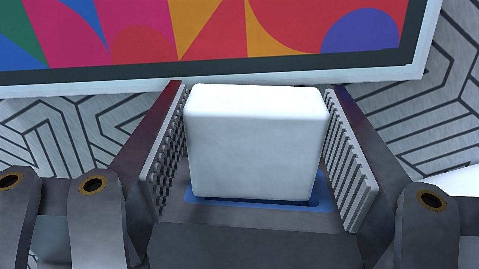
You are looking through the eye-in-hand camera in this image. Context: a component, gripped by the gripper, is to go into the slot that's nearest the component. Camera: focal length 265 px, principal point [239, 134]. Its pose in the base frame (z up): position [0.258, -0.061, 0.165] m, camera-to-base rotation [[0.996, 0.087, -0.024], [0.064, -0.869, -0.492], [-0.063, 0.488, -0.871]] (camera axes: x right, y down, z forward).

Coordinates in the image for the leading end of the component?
[251, 182]

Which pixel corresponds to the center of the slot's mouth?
[258, 184]

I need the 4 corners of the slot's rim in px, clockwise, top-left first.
[206, 164], [310, 171], [320, 207], [196, 199]

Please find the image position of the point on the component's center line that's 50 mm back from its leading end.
[255, 97]

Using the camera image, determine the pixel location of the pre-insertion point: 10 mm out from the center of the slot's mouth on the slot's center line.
[259, 169]

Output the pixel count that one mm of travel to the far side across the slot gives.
1.2

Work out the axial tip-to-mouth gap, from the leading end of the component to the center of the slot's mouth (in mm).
3 mm

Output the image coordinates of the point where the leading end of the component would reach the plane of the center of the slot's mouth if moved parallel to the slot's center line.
[250, 186]

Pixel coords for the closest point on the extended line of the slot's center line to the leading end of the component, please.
[258, 179]

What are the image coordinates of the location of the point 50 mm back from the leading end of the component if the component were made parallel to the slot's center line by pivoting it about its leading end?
[256, 92]

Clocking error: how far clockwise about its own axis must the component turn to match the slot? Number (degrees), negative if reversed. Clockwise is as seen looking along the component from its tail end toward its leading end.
1

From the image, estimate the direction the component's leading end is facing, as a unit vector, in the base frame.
[0.04, -0.99, -0.11]

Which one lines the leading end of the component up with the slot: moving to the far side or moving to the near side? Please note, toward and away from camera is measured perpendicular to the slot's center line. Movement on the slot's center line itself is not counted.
Far side

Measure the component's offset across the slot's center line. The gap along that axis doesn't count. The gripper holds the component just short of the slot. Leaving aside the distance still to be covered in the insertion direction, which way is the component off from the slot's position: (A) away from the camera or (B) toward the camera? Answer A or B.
B

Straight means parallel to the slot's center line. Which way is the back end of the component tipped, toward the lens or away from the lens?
Toward the lens

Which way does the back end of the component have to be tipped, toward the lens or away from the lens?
Away from the lens

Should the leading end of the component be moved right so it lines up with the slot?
Yes

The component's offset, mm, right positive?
-4 mm

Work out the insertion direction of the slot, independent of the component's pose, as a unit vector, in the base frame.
[0.04, -1.00, 0.00]

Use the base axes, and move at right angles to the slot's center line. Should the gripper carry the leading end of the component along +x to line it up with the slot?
Yes

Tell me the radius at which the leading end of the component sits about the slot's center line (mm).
5 mm
